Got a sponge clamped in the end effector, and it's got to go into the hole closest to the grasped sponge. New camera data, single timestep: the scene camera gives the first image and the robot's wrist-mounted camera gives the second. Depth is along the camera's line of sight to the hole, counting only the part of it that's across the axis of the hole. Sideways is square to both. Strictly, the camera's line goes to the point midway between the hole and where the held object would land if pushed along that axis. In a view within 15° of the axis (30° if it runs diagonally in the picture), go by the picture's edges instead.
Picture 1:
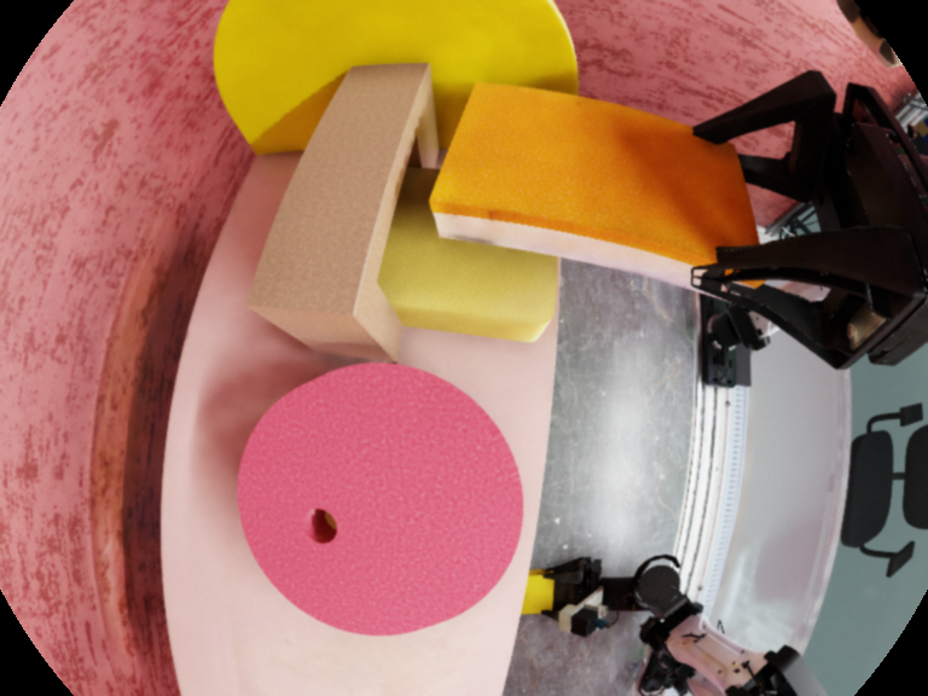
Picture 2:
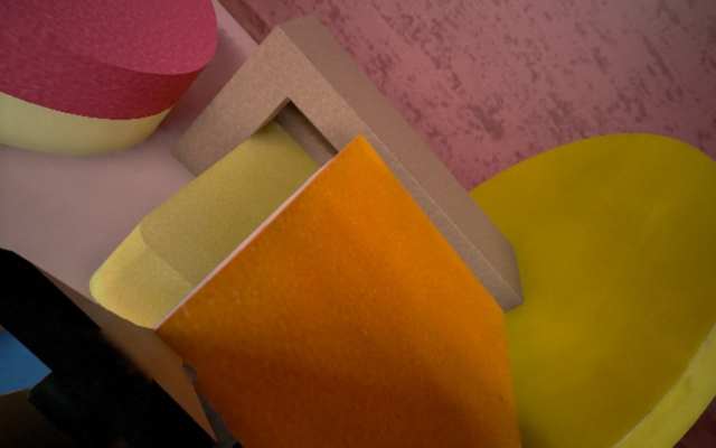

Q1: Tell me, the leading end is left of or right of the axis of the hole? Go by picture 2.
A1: right
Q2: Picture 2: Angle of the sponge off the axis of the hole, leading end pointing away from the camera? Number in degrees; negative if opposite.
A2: 6
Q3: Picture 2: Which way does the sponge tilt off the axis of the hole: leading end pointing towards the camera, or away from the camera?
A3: away
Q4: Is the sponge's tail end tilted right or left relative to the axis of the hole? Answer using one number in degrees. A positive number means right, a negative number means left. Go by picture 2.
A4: -3
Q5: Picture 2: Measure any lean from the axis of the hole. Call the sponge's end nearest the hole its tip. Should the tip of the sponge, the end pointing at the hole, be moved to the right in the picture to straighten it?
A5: No
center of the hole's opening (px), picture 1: [402, 213]
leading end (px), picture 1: [458, 150]
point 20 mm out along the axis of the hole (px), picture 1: [453, 216]
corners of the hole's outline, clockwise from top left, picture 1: [416, 133], [421, 167], [390, 306], [376, 282]
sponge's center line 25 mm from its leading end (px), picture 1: [523, 158]
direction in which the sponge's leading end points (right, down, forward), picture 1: [-0.97, -0.20, 0.12]
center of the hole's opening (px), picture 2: [339, 195]
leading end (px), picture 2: [407, 244]
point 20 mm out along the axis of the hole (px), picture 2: [324, 223]
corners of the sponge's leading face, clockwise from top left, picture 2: [309, 176], [360, 133], [504, 310], [448, 339]
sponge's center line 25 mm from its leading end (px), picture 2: [395, 285]
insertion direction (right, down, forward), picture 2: [0.19, -0.49, 0.85]
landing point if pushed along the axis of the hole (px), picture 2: [413, 213]
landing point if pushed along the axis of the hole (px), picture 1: [407, 148]
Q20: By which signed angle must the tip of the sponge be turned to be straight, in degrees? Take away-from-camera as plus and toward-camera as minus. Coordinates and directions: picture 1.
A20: -6°
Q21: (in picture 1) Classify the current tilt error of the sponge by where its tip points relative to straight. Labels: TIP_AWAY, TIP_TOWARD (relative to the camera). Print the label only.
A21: TIP_AWAY
